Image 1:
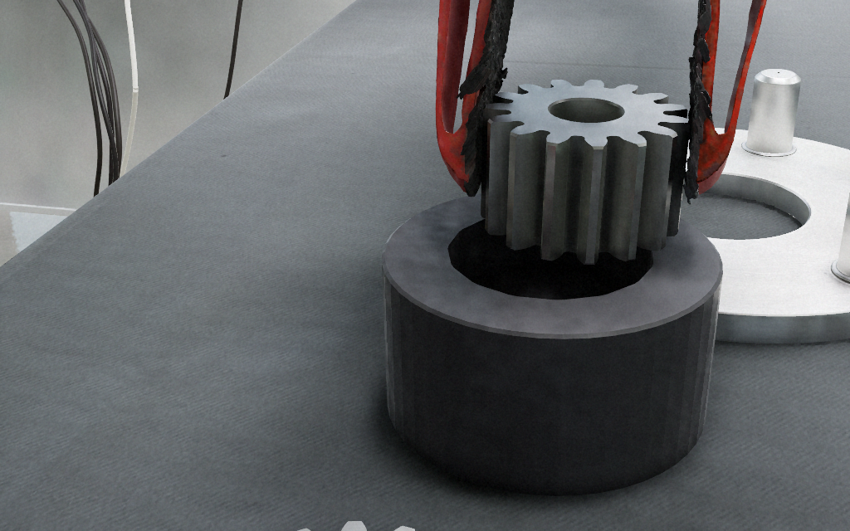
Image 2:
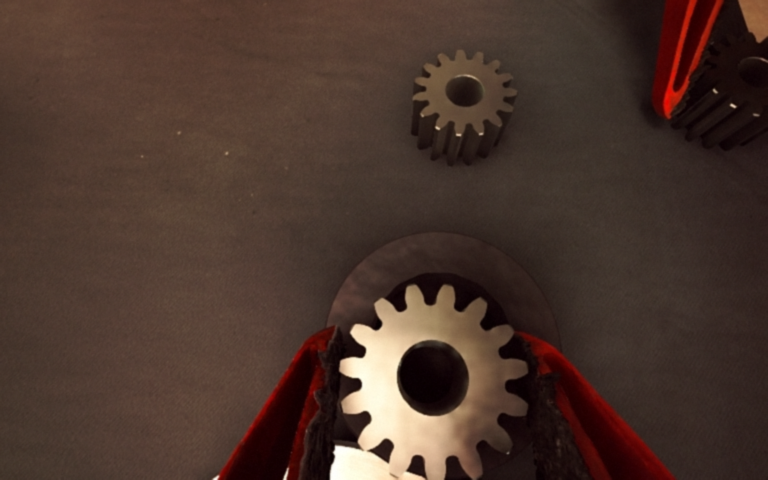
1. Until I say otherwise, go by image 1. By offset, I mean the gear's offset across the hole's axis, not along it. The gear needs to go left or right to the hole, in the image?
Left
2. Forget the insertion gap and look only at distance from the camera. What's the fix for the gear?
Move it toward the camera.
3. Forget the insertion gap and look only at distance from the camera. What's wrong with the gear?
Too far from the camera.
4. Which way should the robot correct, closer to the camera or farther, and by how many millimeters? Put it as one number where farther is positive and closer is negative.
-8.2 mm
